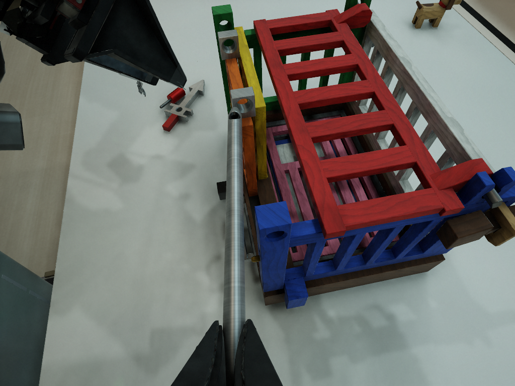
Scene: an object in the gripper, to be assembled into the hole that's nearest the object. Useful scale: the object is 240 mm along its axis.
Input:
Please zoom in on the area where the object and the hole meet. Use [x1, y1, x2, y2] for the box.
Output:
[190, 70, 290, 170]
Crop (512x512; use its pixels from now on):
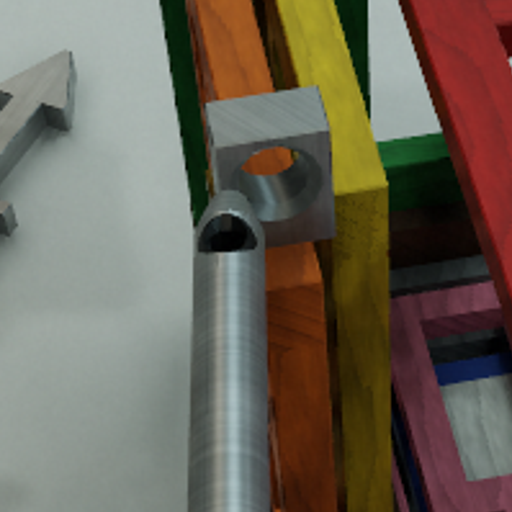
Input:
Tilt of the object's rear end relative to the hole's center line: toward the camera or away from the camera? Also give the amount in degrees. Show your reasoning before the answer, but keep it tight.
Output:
Leading end at [229, 204]
30 mm back along its center line: [228, 388]
If it were straight, that would be at [271, 399]
The difference has a component of 17.8 px toward the camera
At about 6.42 px/mm, that's 17.8 / 6.42 = 2.8 mm
Its rear end leans asin(2.8 / 30) = 5° that way, so its leading end points away from the camera
So: 5° toward
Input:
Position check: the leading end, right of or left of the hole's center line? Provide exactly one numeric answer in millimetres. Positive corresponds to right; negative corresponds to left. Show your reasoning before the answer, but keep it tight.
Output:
Leading end at [229, 204], hole at [276, 183]
Gap along the axis ≈ 7.4 mm
Pushed straight in, it lands at [220, 161]
Its miss has a component of 49.5 px left
Scale that way ≈ 8.4 px/mm
Offset = 49.5 / 8.4 = 5.9 mm
So: -5.9
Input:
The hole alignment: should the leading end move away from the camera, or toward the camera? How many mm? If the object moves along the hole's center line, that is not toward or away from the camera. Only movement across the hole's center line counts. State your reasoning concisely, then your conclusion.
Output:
Leading end at [229, 204], hole at [276, 183]
Gap along the axis ≈ 7.4 mm
Pushed straight in, it lands at [220, 161]
Its miss has a component of 33.7 px toward the camera
Scale that way ≈ 6.61 px/mm
Offset = 33.7 / 6.61 = 5.1 mm
So: 5.1 mm away
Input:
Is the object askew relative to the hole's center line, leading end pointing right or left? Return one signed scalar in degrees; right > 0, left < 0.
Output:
+8
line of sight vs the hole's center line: 42°
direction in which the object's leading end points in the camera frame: [-0.04, -0.80, 0.60]
